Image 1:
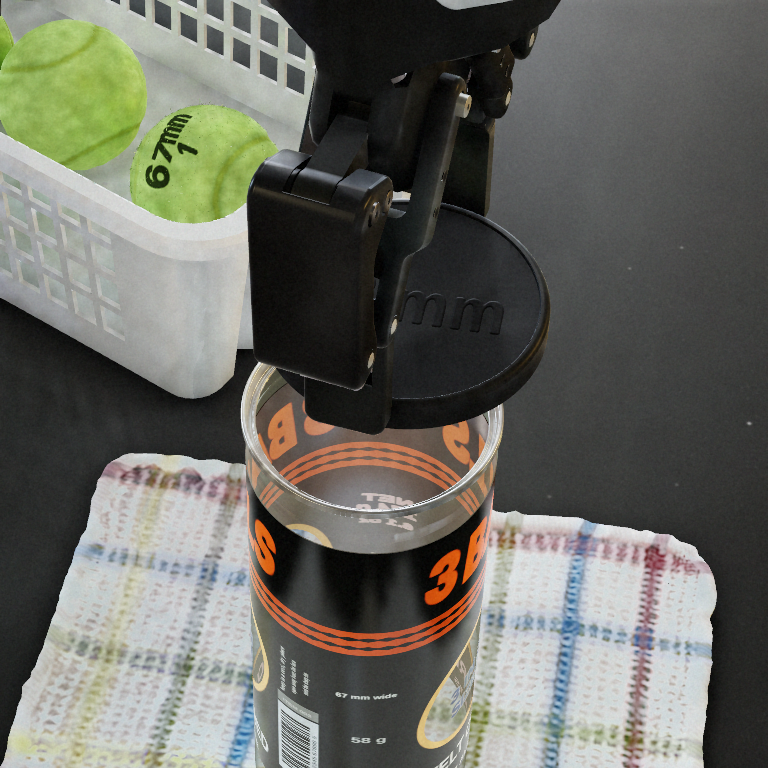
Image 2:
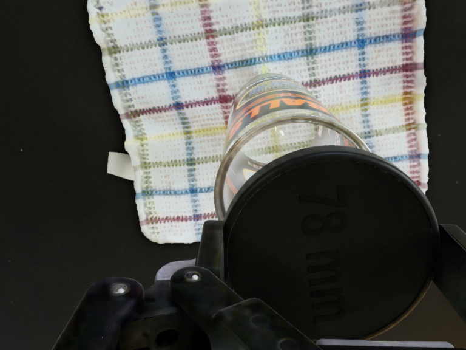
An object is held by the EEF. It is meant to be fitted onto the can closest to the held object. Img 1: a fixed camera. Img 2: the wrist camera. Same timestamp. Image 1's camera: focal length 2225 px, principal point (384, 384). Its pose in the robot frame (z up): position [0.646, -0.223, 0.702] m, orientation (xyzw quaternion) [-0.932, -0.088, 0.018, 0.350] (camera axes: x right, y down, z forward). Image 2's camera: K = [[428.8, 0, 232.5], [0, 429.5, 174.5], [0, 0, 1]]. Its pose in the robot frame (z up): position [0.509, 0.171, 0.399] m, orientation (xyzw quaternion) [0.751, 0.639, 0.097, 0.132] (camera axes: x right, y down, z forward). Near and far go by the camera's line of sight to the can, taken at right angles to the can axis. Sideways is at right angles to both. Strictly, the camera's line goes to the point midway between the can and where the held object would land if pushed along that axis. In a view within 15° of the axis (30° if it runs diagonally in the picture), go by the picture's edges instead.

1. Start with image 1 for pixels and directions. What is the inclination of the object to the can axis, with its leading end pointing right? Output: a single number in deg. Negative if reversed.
0
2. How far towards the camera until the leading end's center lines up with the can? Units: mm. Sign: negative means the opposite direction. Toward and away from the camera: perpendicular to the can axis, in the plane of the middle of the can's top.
4.3
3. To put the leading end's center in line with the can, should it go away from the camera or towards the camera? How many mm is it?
4.3 mm towards
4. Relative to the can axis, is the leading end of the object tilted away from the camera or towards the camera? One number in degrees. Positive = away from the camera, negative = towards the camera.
0
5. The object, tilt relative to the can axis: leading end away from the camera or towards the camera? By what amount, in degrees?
0°
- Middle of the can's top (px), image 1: (372, 409)
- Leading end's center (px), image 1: (404, 320)
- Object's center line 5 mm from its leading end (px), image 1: (405, 308)
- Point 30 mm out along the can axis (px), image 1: (375, 338)
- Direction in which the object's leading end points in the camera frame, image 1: [-0.02, 0.66, 0.75]
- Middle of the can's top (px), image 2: (297, 198)
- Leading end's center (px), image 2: (324, 246)
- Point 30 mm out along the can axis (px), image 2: (306, 227)
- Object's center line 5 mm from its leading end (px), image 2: (326, 252)
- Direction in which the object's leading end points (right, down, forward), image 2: [0.02, -0.32, 0.95]
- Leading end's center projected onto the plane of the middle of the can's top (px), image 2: (311, 210)
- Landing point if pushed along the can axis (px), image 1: (400, 399)
